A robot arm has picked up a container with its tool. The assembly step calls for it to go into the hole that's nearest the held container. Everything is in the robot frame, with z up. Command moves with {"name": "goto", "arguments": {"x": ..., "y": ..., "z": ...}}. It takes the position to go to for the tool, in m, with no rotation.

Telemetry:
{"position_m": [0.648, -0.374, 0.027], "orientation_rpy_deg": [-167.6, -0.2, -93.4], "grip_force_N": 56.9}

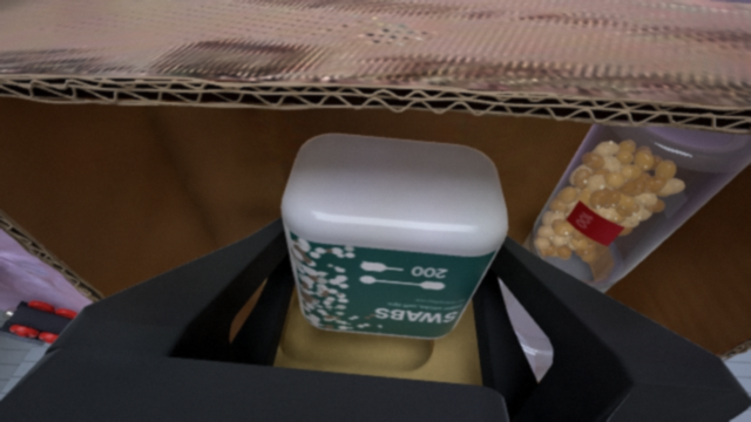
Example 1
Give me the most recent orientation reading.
[-167.6, -0.2, -93.4]
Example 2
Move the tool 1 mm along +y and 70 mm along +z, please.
{"name": "goto", "arguments": {"x": 0.648, "y": -0.373, "z": 0.097}}
